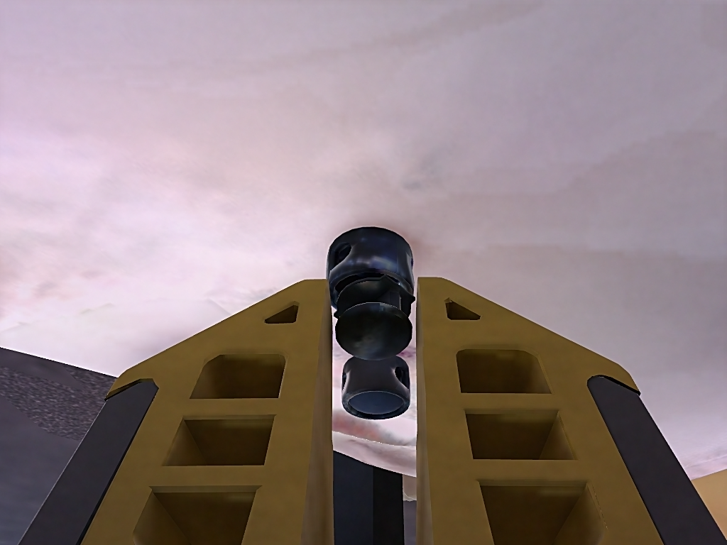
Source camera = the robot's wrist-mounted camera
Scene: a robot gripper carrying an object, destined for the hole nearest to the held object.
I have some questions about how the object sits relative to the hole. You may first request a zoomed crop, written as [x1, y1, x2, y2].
[310, 220, 480, 390]
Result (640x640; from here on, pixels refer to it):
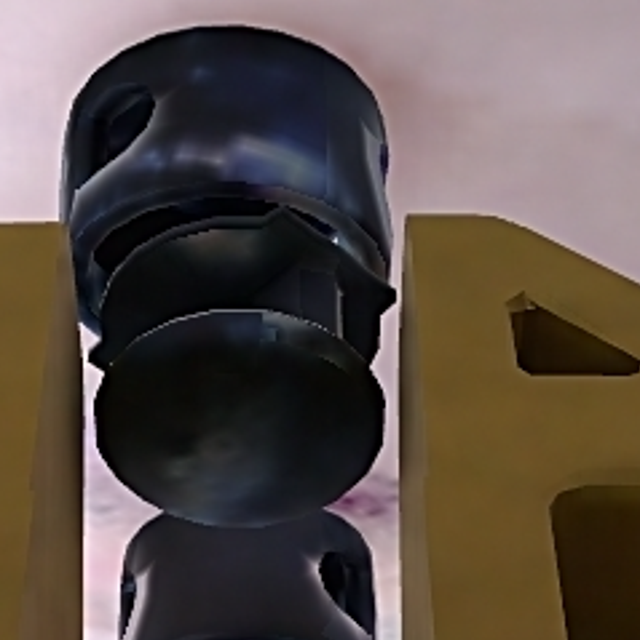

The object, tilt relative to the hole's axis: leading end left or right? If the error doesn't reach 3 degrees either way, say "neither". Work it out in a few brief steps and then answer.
Leading end at (240, 317)
10 mm back along its center line: (239, 475)
If it were straight, that would be at (240, 498)
The difference has a component of 1.2 px left
At about 22.68 px/mm, that's 1.2 / 22.68 = 0.1 mm
Its rear end leans asin(0.1 / 10) = 1° that way, so its leading end points right
So: neither

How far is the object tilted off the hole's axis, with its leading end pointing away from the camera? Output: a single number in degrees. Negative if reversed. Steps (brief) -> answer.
If it were straight, the object would be seen about 54° from end-on
It's seen about 44° from end-on
Its rear end leans 54 - 44 = 10° towards the camera, so its leading end points away from the camera
So: 10

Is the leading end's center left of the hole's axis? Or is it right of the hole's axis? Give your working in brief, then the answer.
Leading end at (240, 317), hole at (224, 286)
Gap along the axis ≈ 3.5 mm
Pushed straight in, it lands at (240, 258)
Its miss has a component of 15.4 px right
Scale that way ≈ 20.73 px/mm
Offset = 15.4 / 20.73 = 0.7 mm
So: right

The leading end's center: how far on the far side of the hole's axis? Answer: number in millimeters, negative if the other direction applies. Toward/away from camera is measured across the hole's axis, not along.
-2.3

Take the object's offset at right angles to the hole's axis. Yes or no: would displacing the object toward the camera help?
No
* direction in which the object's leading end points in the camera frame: [0.02, -0.66, 0.75]
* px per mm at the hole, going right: 20.6
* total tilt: 10 degrees
